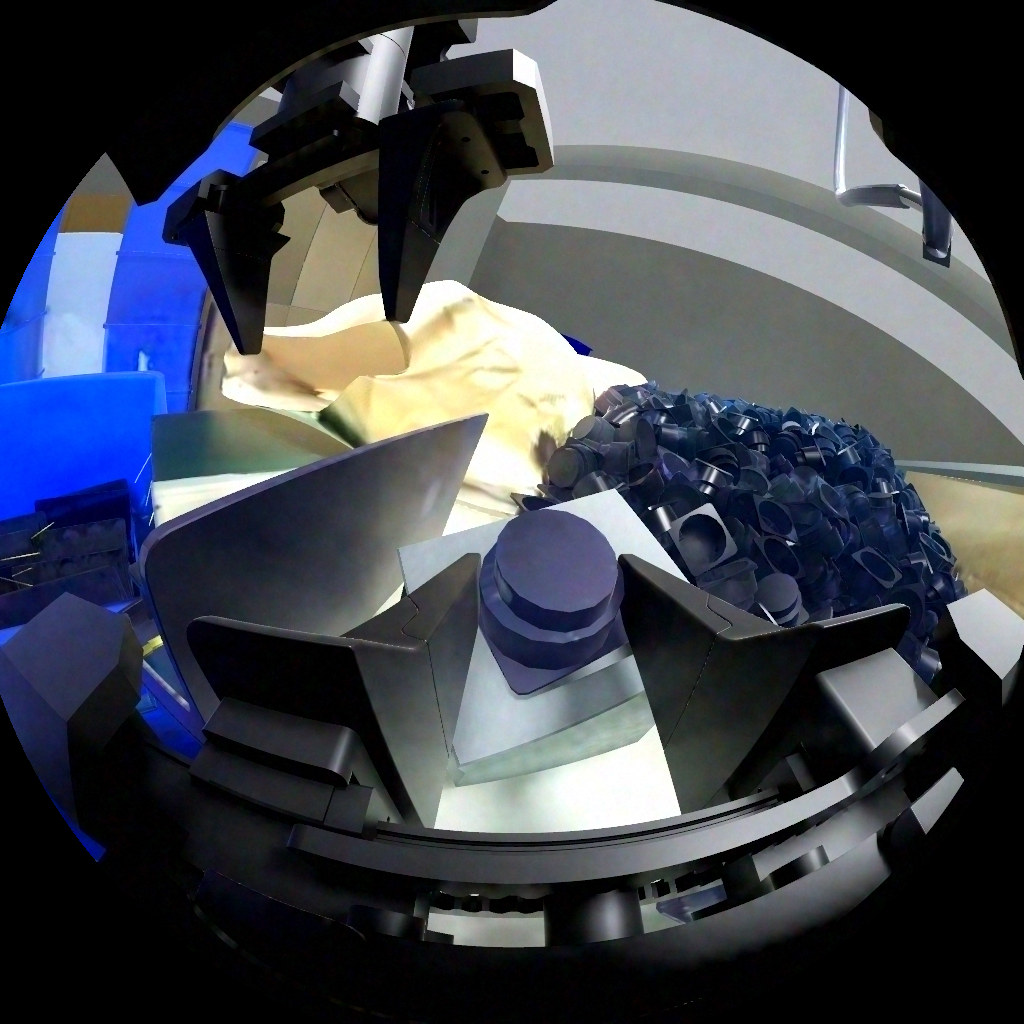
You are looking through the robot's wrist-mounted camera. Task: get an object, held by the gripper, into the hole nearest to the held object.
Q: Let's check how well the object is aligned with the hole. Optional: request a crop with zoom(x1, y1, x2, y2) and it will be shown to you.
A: zoom(370, 490, 700, 820)
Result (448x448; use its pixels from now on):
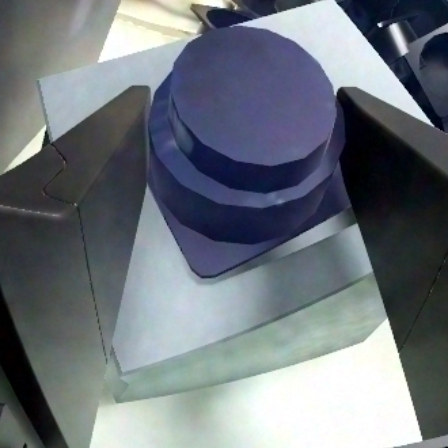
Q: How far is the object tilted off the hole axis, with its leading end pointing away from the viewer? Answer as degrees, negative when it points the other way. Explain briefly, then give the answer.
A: If it were straight, the object would be seen about 30° from end-on
It's seen about 31° from end-on
Its back end leans 31 - 30 = 1° away from the viewer, so its leading end points toward the viewer
=> -1
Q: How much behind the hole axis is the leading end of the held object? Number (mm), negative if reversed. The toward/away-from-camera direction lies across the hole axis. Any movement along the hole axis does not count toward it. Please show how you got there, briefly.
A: Leading end at (240,165), hole at (252,161)
Gap along the axis ≈ 0.9 mm
Pushed straight in, it lands at (240,167)
Its miss has a component of 7.7 px toward the viewer
Scale that way ≈ 3.66 px/mm
Offset = 7.7 / 3.66 = 2.1 mm
=> -2.1
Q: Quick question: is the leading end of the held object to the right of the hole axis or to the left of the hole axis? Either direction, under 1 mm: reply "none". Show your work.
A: Leading end at (240,165), hole at (252,161)
Gap along the axis ≈ 0.9 mm
Pushed straight in, it lands at (240,167)
Its miss has a component of 11.7 px to the left
Scale that way ≈ 4.25 px/mm
Offset = 11.7 / 4.25 = 2.8 mm
=> left
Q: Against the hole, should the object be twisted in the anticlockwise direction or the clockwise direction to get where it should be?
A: clockwise
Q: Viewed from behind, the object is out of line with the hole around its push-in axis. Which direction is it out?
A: Counterclockwise
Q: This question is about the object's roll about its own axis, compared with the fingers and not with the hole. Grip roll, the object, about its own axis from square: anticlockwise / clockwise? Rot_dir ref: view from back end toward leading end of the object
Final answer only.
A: anticlockwise
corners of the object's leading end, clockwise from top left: (119,130), (269,72), (365,197), (199,285)
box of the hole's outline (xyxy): [124, 61, 389, 291]
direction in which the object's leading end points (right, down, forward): [-0.01, 0.71, 0.70]
